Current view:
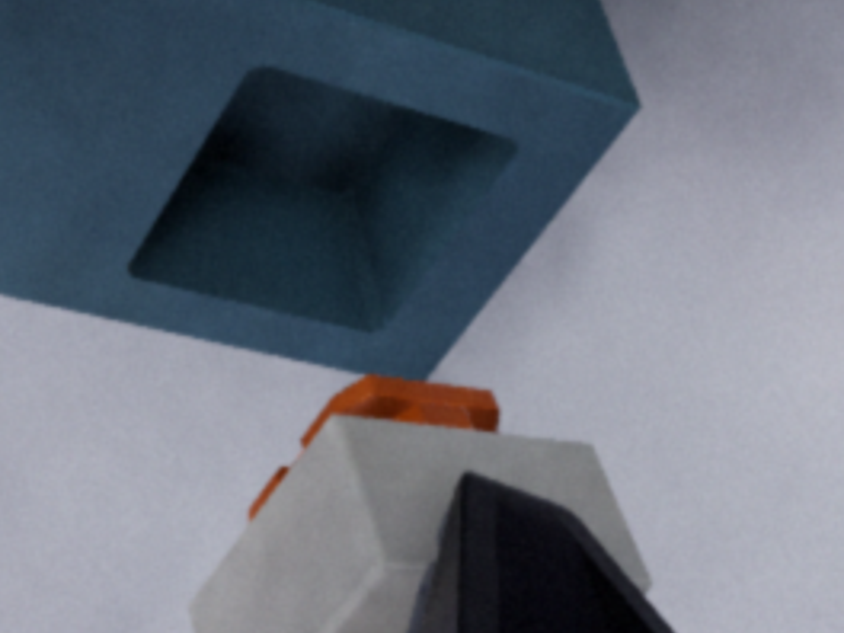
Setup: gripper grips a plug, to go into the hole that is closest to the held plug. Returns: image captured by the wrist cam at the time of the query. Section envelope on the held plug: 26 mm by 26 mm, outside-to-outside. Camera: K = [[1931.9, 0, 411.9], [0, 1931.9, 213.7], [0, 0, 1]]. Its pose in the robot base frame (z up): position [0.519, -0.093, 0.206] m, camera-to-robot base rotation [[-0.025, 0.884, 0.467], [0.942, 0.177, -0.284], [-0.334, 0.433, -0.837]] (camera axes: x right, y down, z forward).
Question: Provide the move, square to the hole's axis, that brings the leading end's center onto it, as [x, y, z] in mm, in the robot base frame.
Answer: [-6.4, 0.4, 2.1]

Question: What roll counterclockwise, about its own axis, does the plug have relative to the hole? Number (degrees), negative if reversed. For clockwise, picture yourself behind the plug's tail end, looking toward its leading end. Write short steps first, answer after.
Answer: Across its leading end, its midline runs from (285, 449) to (445, 465)
Matched to the hole, that would run from (285, 450) to (446, 465)
So it's rolled about 0°
So: 0

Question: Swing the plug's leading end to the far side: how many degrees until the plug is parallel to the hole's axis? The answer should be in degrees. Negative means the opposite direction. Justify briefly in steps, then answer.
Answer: If it were straight, the plug would be seen about 53° from end-on
It's seen about 57° from end-on
Its tail end leans 57 - 53 = 4° to the far side, so its leading end points to the near side
So: 4

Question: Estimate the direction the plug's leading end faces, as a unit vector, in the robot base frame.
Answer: [-0.33, -0.58, -0.75]

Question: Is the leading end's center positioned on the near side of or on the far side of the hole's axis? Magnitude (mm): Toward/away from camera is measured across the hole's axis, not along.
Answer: 6.8 mm to the far side

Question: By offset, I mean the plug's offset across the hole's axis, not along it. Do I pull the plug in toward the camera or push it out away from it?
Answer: Pull it in toward the camera, 6.8 mm.

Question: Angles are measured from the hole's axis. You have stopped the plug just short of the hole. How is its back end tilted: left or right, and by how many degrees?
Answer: Right, 6°

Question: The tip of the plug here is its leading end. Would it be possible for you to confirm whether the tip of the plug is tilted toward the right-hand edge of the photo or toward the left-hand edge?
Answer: It is tilted toward the left-hand edge.

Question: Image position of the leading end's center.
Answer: (367, 457)

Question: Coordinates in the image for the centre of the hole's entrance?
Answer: (321, 209)

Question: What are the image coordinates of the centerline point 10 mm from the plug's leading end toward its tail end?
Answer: (401, 557)

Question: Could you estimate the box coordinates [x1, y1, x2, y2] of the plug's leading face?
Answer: [227, 365, 510, 539]

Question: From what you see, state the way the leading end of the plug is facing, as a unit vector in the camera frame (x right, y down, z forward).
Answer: [-0.28, -0.72, 0.63]

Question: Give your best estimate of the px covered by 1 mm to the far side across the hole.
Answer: 7.8

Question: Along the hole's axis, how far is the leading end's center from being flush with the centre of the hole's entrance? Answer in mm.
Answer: 22.9 mm

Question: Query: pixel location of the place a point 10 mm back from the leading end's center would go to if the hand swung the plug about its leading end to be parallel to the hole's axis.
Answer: (388, 556)

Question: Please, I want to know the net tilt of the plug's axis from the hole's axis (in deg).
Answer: 7
